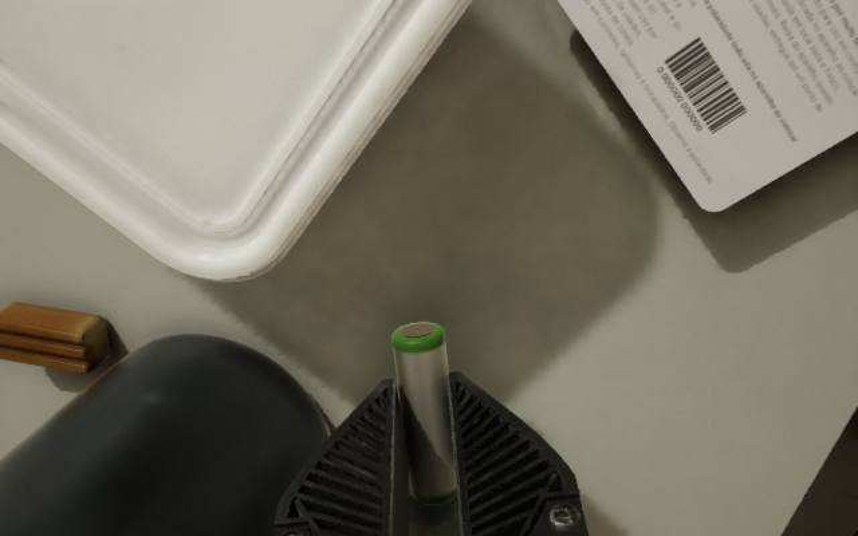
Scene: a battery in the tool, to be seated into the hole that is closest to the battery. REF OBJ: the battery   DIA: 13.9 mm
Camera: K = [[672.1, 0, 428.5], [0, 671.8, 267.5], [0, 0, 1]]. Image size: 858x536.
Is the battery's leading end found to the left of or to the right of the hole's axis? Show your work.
Leading end at [436, 494], hole at [430, 506]
Gap along the axis ≈ 0.8 mm
Pushed straight in, it lands at [436, 496]
Its miss has a component of 7.5 px right
Scale that way ≈ 3.55 px/mm
Offset = 7.5 / 3.55 = 2.1 mm
Answer: right
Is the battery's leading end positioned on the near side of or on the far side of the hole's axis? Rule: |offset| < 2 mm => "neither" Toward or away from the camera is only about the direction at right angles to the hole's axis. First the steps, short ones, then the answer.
Leading end at [436, 494], hole at [430, 506]
Gap along the axis ≈ 0.8 mm
Pushed straight in, it lands at [436, 496]
Its miss has a component of 9.2 px to the far side
Scale that way ≈ 2.54 px/mm
Offset = 9.2 / 2.54 = 3.6 mm
Answer: far side
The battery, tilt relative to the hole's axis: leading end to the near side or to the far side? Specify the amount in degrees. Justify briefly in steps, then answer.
If it were straight, the battery would be seen about 48° from end-on
It's seen about 55° from end-on
Its back end leans 55 - 48 = 7° to the far side, so its leading end points to the near side
Answer: 7° to the near side
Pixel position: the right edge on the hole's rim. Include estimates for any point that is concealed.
[456, 503]
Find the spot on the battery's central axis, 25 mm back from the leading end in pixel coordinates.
[427, 415]
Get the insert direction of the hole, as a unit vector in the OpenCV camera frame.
[0.08, 0.91, 0.40]
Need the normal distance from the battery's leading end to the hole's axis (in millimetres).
4.2
